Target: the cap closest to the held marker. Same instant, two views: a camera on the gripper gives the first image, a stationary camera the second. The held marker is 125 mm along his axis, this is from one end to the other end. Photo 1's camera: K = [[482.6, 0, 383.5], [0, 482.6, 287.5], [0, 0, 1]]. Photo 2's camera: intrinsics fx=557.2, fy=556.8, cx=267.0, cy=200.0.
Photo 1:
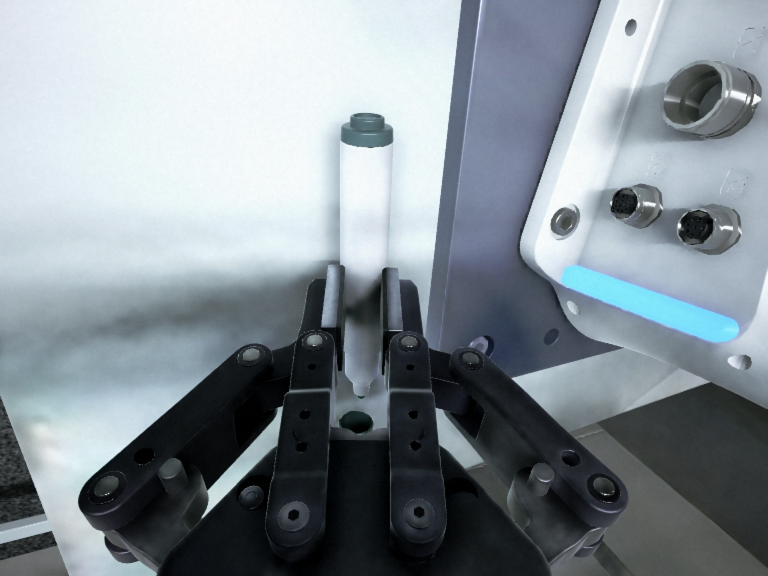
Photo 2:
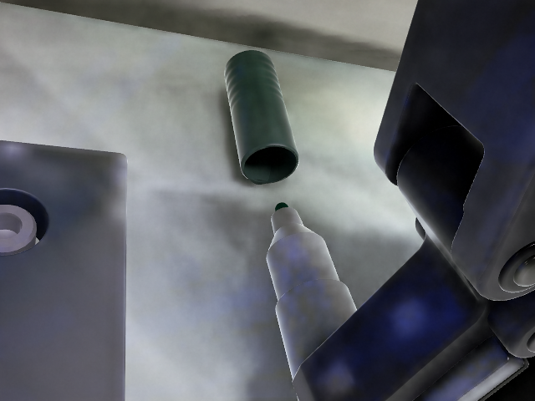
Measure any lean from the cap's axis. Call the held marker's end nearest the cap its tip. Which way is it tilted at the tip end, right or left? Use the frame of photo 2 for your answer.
left
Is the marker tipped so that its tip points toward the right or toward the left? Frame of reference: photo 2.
Its tip points toward the left.
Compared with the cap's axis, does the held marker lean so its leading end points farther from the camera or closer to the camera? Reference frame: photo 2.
Farther
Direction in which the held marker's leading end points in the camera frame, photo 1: [-0.04, 0.85, 0.52]
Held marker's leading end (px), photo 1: (361, 397)
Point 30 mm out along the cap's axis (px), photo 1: (356, 370)
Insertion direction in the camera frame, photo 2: [-0.16, -0.78, 0.60]
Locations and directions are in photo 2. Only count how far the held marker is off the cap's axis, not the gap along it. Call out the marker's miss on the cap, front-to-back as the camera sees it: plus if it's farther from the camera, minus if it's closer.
-3.2 mm
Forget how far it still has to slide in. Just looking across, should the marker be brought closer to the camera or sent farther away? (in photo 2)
farther away
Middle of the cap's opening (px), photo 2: (270, 165)
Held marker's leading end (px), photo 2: (280, 204)
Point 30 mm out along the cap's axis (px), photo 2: (289, 253)
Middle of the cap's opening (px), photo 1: (356, 422)
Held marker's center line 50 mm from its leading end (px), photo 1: (363, 307)
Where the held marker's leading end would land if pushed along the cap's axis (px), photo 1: (360, 425)
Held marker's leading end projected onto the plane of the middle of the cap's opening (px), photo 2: (269, 157)
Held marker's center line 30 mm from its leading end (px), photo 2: (311, 300)
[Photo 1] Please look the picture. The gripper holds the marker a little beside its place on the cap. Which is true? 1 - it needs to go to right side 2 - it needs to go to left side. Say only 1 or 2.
2
